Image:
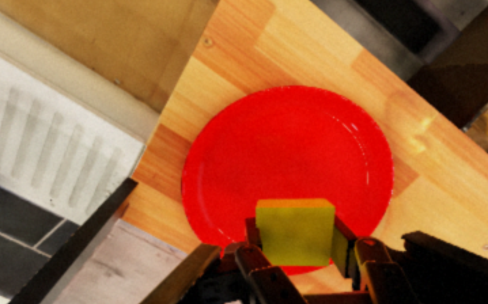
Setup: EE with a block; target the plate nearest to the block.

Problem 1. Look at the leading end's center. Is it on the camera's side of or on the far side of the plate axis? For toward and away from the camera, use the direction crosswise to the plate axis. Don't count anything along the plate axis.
camera's side

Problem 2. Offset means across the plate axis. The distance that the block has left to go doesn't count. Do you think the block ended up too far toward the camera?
Yes

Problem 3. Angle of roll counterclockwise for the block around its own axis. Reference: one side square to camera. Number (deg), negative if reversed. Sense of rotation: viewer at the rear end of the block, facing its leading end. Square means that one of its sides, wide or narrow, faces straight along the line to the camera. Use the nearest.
-6

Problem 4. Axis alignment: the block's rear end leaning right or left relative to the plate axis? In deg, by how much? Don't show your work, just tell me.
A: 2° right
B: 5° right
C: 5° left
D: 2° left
C
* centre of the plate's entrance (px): (284, 197)
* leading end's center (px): (290, 225)
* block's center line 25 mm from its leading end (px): (293, 250)
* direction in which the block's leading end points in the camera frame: [0.12, -0.47, 0.87]

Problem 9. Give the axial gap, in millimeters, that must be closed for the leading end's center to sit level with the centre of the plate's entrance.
Can't tell exactly at this size: roughly 54 to 79 mm. A closer look would help.
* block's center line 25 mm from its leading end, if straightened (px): (297, 249)
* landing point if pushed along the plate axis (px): (279, 183)
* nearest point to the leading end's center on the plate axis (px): (297, 242)
